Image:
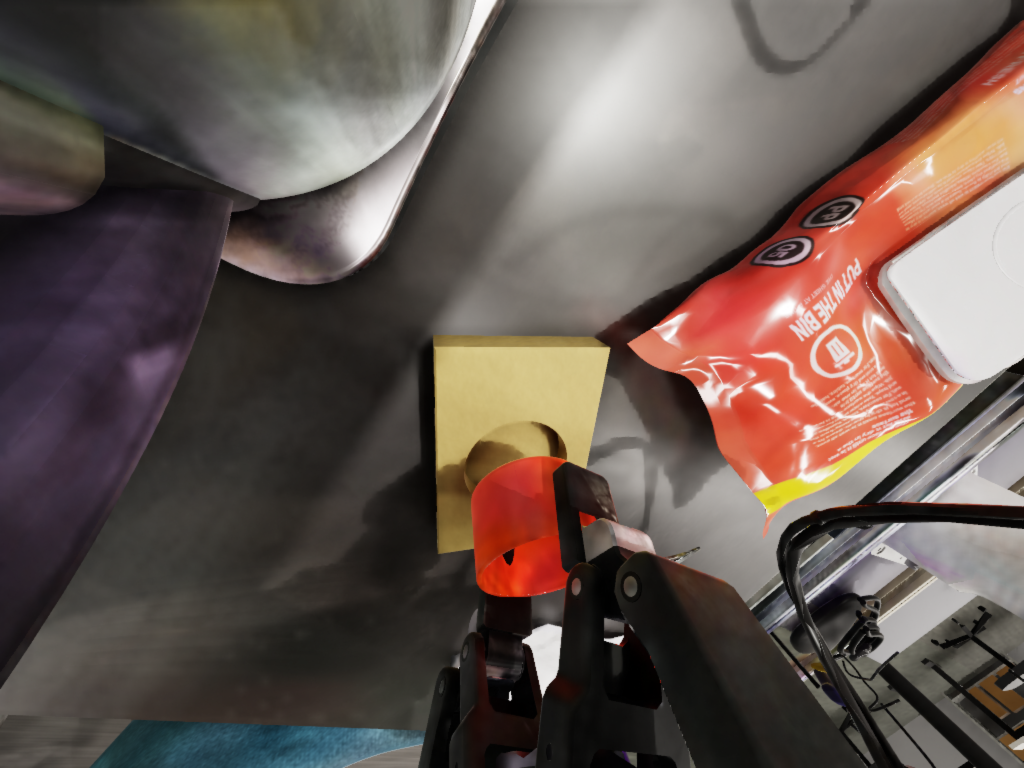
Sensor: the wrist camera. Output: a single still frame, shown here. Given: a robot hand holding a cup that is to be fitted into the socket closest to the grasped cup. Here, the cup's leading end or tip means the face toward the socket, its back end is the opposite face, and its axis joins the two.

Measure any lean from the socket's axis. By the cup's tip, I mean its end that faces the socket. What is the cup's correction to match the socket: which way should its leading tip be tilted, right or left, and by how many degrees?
Left, 7 degrees
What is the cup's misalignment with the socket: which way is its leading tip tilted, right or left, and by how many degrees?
Right, 7 degrees
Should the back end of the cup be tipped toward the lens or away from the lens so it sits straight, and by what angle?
Toward the lens, 13°
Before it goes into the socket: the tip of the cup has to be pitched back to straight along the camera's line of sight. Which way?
Away from the lens
